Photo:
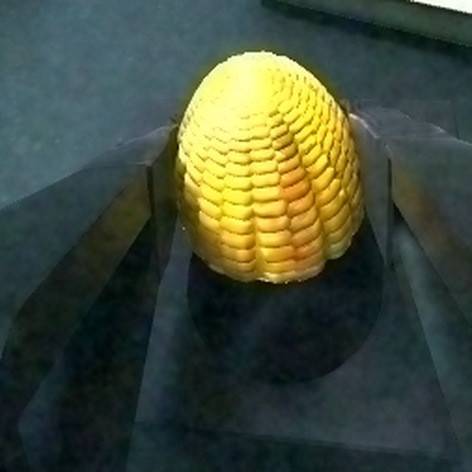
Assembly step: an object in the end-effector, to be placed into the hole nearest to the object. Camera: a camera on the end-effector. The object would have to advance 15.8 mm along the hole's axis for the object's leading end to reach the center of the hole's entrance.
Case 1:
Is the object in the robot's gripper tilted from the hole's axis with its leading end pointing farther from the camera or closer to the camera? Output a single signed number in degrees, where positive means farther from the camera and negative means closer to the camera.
1.5
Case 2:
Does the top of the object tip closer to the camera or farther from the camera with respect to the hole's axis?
Closer
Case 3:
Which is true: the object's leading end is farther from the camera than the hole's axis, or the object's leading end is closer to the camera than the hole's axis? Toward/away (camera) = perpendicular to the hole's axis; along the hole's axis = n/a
Farther
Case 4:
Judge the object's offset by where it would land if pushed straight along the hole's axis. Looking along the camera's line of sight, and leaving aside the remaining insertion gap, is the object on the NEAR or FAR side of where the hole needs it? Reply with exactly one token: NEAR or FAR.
FAR
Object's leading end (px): (271, 194)
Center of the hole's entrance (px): (283, 273)
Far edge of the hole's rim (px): (269, 189)
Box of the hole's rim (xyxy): [187, 188, 383, 382]
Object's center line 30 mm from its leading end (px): (255, 101)
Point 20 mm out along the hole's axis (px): (275, 221)
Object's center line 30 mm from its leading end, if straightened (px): (255, 98)
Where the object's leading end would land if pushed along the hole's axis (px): (277, 235)
